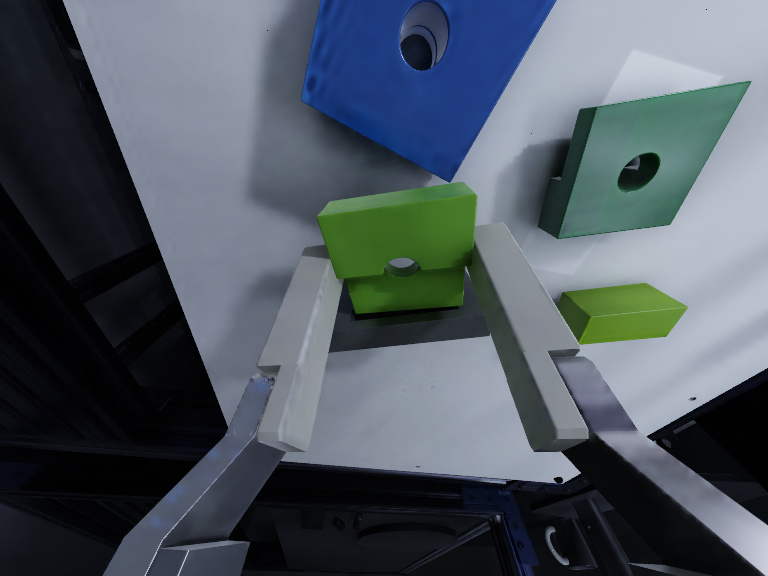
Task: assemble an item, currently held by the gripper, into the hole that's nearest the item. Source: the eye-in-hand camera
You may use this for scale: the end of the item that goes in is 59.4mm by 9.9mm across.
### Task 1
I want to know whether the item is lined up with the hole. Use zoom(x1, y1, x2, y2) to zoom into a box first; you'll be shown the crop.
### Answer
zoom(310, 170, 520, 380)
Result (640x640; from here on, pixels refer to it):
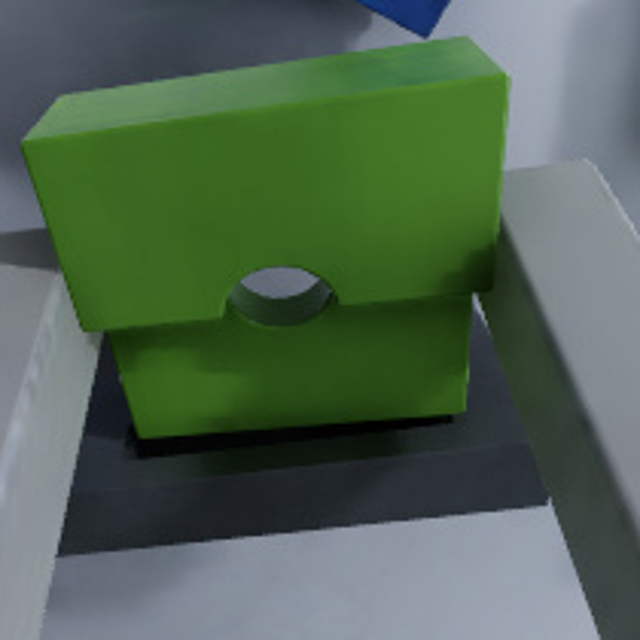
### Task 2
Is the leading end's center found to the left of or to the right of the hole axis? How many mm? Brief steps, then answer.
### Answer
Leading end at (296, 409), hole at (282, 424)
Gap along the axis ≈ 1.4 mm
Pushed straight in, it lands at (297, 415)
Its miss has a component of 15.9 px to the right
Scale that way ≈ 5.37 px/mm
Offset = 15.9 / 5.37 = 3.0 mm
Answer: right, 3.0 mm
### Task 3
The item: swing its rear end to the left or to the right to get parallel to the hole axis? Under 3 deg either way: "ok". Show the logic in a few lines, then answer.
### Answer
Leading end at (296, 409)
50 mm back along its center line: (264, 147)
If it were straight, that would be at (263, 143)
The difference has a component of 0.7 px to the right
At about 6.88 px/mm, that's 0.7 / 6.88 = 0.1 mm
Its rear end leans asin(0.1 / 50) = 0° that way
Answer: ok
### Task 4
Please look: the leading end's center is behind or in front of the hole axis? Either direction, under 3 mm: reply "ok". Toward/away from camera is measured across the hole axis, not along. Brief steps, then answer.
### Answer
Leading end at (296, 409), hole at (282, 424)
Gap along the axis ≈ 1.4 mm
Pushed straight in, it lands at (297, 415)
Its miss has a component of 7.5 px away from the viewer
Scale that way ≈ 3.4 px/mm
Offset = 7.5 / 3.4 = 2.2 mm
Answer: ok
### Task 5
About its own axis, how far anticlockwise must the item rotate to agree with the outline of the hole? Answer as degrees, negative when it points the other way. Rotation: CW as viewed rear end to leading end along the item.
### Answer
+3
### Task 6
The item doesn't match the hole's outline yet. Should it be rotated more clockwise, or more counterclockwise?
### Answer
It should be rotated more counterclockwise.
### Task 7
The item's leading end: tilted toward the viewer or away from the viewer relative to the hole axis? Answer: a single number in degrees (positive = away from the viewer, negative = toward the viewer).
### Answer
+2
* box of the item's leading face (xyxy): [138, 379, 466, 439]
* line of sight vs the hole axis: 51 deg
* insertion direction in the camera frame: [0.15, 0.82, 0.55]
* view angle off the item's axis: 50 deg
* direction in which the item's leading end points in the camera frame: [0.15, 0.80, 0.58]
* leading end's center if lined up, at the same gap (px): (281, 418)
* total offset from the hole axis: 3.7 mm
